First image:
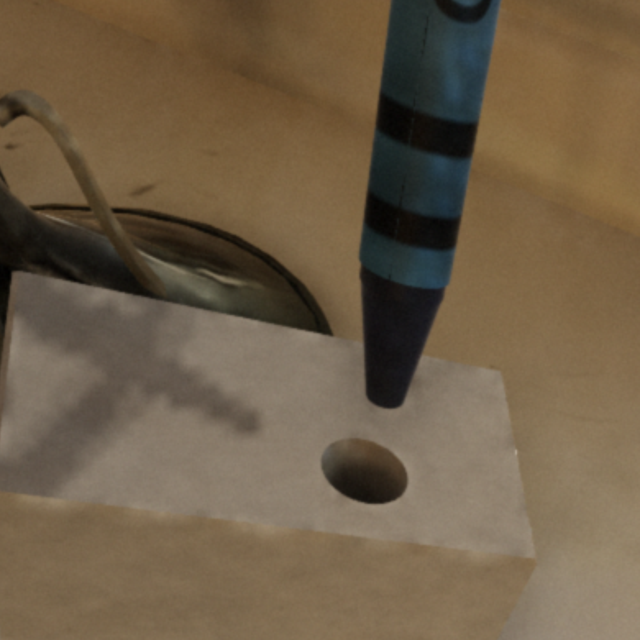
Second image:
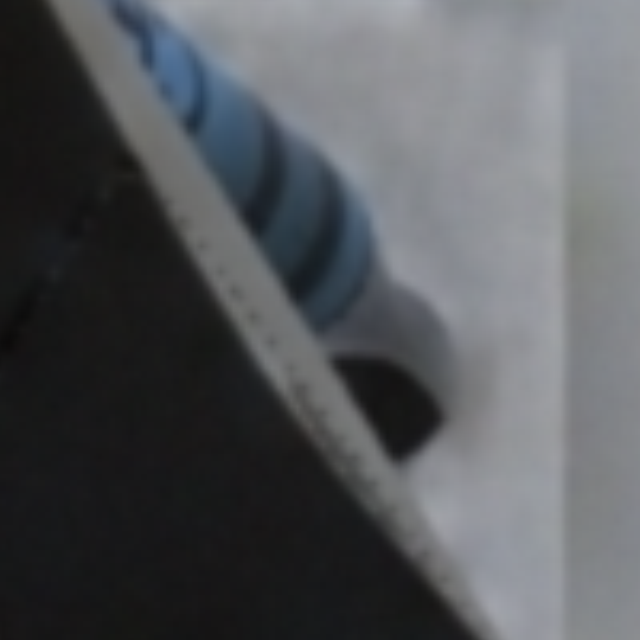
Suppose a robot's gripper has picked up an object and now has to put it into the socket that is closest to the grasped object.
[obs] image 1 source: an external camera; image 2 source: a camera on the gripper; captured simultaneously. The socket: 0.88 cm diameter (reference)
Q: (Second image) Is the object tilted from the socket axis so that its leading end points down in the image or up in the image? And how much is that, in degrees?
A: up, 1.6°
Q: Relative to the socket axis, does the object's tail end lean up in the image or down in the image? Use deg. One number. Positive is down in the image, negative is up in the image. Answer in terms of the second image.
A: +1.6
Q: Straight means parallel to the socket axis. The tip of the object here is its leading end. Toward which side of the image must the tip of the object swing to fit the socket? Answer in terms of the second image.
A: Left
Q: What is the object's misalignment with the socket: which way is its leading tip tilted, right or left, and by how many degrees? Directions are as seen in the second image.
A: Right, 17.6 degrees
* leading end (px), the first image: (384, 402)
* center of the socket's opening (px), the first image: (365, 470)
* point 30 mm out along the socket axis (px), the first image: (442, 210)
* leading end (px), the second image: (365, 314)
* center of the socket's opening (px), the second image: (355, 370)
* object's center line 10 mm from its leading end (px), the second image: (291, 257)
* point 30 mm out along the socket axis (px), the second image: (362, 161)
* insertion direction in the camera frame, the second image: [0.06, 0.37, 0.93]
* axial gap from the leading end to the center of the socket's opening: 10 mm
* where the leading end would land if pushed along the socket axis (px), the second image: (362, 375)
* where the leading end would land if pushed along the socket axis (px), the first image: (363, 472)
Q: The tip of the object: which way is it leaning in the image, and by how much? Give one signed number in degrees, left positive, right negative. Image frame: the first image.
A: -6.9°
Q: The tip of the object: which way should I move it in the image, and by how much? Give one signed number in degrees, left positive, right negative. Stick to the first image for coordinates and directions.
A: 6.9°
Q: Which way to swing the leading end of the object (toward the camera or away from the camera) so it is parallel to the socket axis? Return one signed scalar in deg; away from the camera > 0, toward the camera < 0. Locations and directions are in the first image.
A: +16.3
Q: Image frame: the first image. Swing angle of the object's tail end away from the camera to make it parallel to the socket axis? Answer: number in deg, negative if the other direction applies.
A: -16.3
